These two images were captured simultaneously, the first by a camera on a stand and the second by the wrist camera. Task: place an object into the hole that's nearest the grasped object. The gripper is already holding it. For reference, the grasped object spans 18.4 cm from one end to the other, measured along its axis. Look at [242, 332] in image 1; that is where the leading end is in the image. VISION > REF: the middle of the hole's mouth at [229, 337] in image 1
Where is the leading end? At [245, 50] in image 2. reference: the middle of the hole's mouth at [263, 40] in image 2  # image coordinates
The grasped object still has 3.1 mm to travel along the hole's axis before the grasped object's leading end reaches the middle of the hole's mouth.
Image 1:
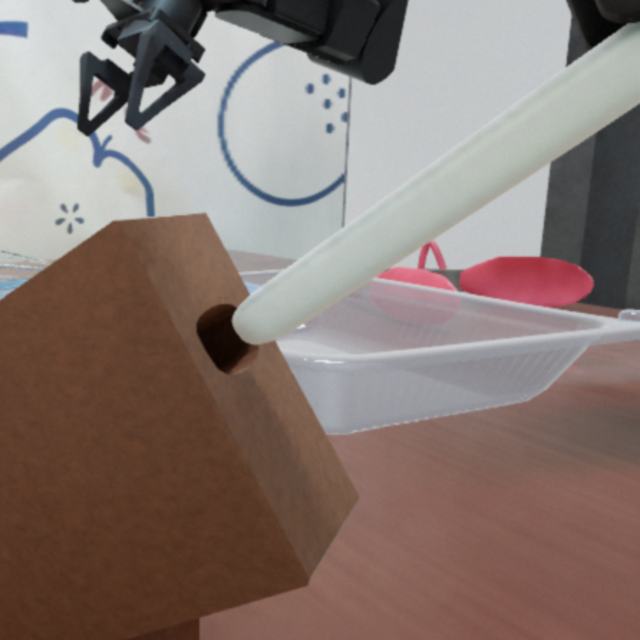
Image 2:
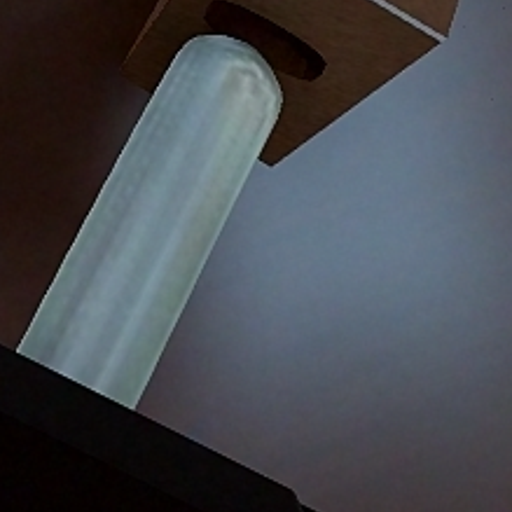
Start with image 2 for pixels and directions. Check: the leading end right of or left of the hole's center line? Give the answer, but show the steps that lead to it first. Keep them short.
Leading end at [245, 50], hole at [263, 40]
Gap along the axis ≈ 3.1 mm
Pushed straight in, it lands at [252, 35]
Its miss has a component of 12.3 px left
Scale that way ≈ 6.53 px/mm
Offset = 12.3 / 6.53 = 1.9 mm
Final answer: Left
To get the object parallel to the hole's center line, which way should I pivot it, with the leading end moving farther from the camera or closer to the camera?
Closer
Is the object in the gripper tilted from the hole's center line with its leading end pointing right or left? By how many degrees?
Right, 2 deg
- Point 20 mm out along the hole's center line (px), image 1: [342, 278]
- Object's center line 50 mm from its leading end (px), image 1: [561, 109]
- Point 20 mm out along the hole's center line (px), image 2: [214, 147]
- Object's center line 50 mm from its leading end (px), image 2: [89, 345]
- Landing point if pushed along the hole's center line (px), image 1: [226, 341]
